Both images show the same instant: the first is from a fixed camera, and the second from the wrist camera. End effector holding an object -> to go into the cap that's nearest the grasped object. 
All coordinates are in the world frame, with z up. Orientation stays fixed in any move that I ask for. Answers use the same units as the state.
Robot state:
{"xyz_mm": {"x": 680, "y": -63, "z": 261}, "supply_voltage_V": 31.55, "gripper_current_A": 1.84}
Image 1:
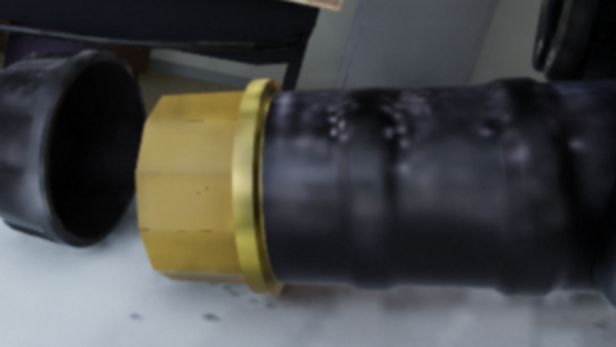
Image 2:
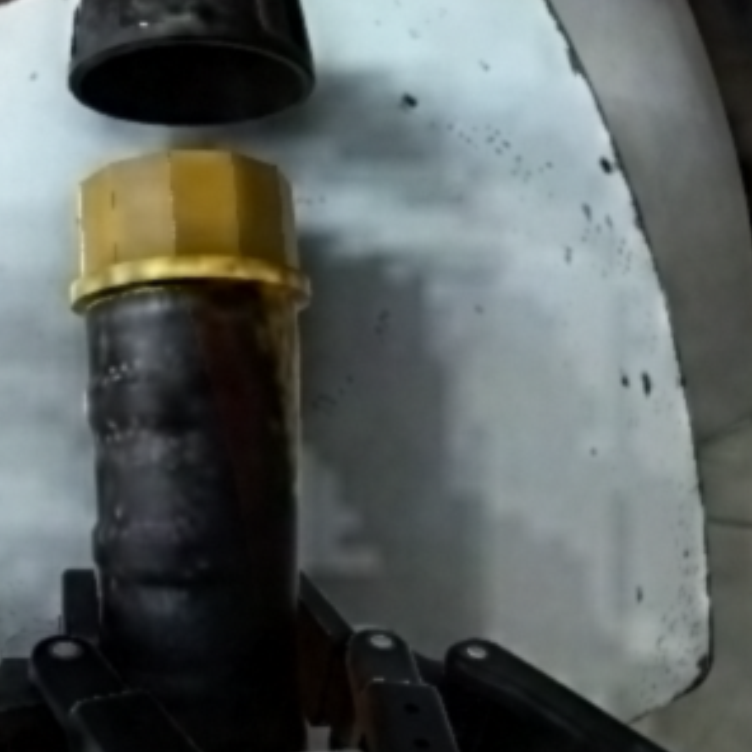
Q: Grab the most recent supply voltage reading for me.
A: 31.55 V
